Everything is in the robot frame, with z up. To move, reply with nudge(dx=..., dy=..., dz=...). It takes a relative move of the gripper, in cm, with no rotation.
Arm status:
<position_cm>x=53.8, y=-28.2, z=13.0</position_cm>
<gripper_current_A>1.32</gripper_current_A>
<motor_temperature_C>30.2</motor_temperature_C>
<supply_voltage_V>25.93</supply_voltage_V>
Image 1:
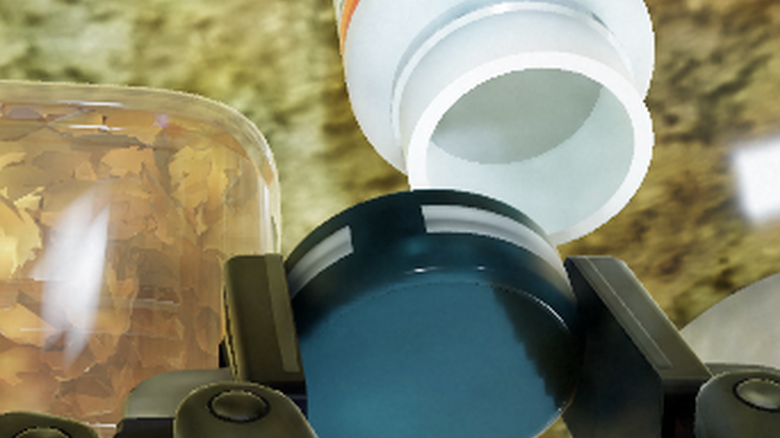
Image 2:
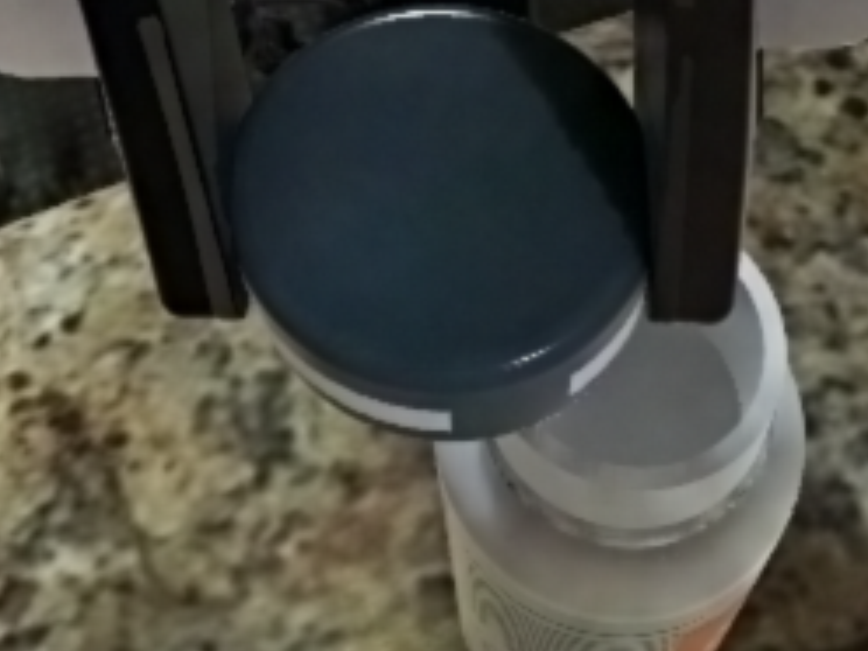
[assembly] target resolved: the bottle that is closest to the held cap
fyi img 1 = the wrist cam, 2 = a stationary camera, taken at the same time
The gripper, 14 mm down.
nudge(dx=0.0, dy=0.0, dz=-1.4)

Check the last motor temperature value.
30.2 C
